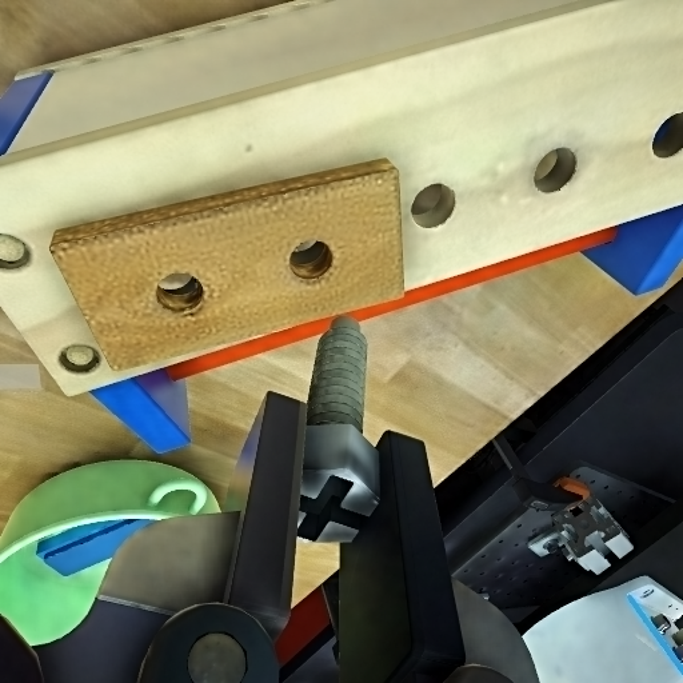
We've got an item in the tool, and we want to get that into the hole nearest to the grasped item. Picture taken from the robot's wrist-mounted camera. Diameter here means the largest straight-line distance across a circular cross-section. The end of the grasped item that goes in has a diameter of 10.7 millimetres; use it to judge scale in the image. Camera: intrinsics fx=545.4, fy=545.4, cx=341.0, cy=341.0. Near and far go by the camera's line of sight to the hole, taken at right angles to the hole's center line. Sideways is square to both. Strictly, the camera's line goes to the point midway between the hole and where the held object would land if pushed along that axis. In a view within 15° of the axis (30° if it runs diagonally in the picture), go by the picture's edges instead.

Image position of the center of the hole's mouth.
(311, 260)
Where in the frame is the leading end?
(345, 327)
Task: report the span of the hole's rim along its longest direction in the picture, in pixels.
44
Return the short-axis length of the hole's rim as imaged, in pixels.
38
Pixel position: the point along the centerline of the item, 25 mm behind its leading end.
(336, 398)
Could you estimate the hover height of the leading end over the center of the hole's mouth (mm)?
33.0
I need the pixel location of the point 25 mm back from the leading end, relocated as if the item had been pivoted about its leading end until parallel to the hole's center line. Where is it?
(379, 400)
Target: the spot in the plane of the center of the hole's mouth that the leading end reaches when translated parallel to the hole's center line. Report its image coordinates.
(312, 259)
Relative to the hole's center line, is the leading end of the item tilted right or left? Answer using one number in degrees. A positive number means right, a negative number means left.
+17
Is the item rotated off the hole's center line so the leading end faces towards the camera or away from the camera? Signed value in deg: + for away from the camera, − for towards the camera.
+10
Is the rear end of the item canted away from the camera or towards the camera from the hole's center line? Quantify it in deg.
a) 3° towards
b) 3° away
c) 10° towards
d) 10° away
c
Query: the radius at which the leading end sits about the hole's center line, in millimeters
0.5
